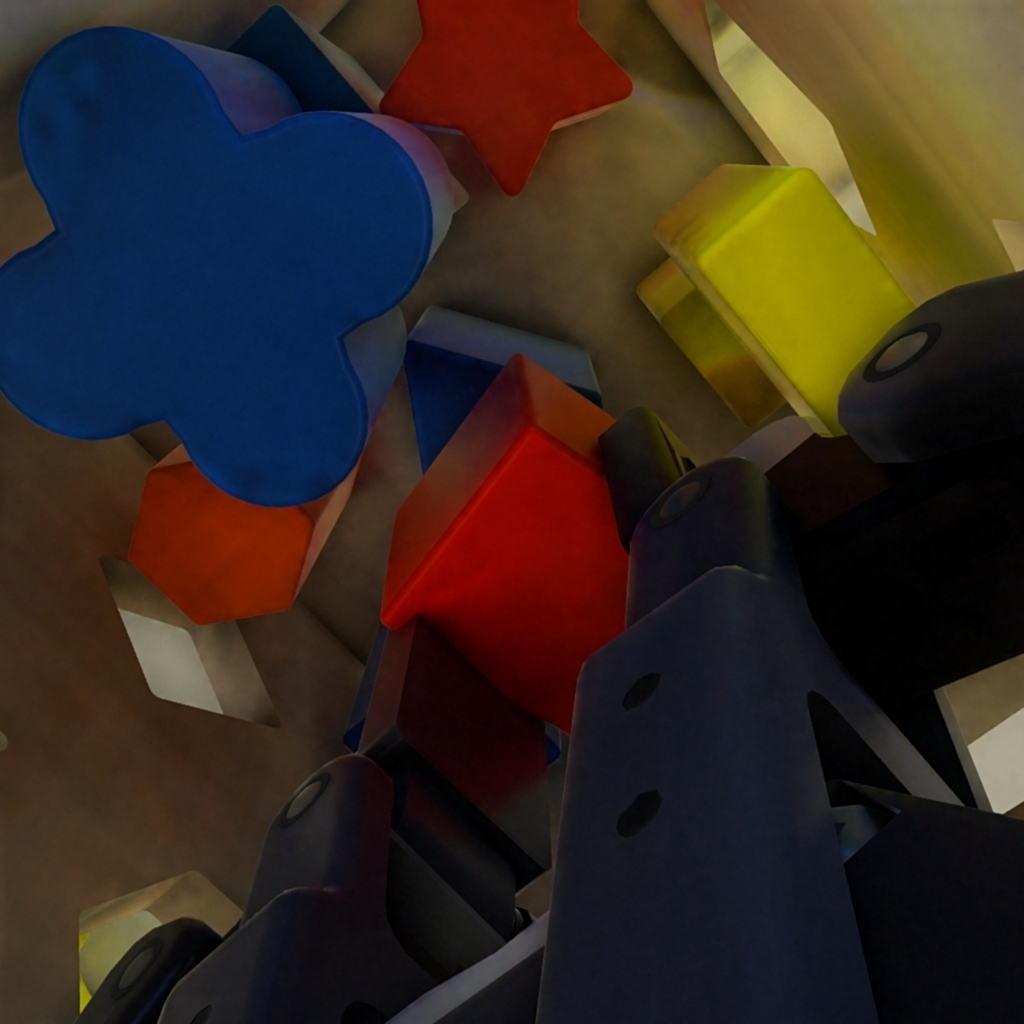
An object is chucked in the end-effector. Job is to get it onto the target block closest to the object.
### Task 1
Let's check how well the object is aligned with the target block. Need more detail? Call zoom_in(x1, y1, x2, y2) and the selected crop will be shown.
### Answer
zoom_in(330, 230, 800, 700)
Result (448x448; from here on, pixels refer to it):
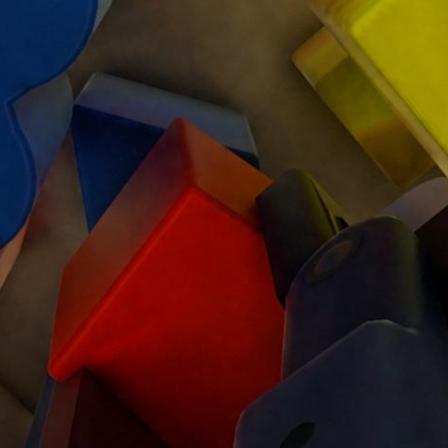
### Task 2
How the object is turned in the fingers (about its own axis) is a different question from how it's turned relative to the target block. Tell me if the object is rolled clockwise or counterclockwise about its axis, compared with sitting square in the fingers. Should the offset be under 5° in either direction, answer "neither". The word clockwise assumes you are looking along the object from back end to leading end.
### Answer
counterclockwise
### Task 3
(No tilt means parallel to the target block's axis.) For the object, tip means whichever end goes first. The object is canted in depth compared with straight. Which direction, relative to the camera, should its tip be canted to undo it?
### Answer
Away from the camera
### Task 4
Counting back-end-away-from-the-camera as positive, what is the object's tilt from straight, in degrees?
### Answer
2 degrees
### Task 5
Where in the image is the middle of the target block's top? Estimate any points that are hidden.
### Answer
[180, 226]
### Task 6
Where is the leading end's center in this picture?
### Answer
[202, 252]
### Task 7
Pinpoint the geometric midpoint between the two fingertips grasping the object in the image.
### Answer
[230, 321]
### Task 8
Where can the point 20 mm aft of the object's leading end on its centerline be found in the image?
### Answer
[203, 303]
